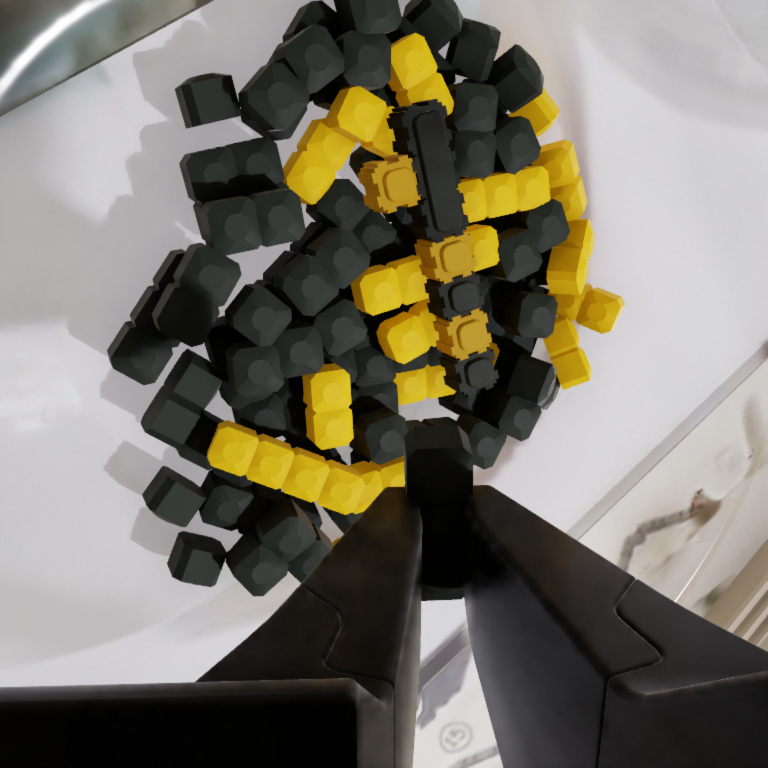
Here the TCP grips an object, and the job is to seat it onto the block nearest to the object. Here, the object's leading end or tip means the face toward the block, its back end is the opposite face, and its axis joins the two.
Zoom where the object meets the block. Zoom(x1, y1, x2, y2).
zoom(270, 320, 570, 620)
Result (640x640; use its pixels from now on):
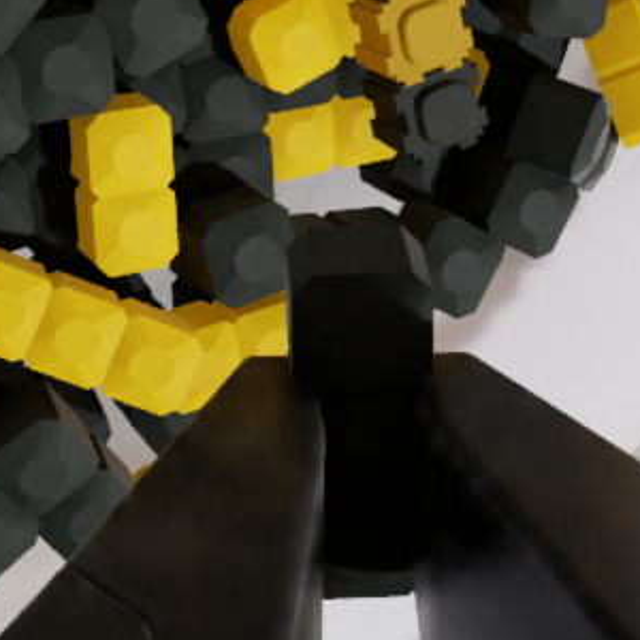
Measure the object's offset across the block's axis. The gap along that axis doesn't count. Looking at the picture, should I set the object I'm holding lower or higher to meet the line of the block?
higher
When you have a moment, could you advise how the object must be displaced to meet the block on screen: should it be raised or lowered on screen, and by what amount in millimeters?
Raised, 2 mm
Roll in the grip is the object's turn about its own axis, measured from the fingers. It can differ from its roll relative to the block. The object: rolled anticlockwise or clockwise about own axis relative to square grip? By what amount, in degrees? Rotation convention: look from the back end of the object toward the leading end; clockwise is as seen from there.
Anticlockwise, 1 degree
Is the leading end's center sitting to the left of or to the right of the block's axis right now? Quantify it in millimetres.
0 mm
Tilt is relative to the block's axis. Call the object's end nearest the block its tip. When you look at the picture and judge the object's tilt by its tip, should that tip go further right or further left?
The tip should go further left.
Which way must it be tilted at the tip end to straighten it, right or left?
left
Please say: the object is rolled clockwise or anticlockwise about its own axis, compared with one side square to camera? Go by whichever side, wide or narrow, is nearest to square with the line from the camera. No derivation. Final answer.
Clockwise
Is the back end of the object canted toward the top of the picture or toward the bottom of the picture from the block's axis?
Down
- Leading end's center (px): [353, 387]
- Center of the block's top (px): [137, 194]
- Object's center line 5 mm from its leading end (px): [360, 429]
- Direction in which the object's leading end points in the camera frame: [-0.03, -0.38, 0.92]
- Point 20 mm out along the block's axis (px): [229, 265]
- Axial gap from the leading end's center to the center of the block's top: 40 mm
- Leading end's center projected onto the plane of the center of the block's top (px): [142, 219]
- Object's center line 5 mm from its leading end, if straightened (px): [389, 416]
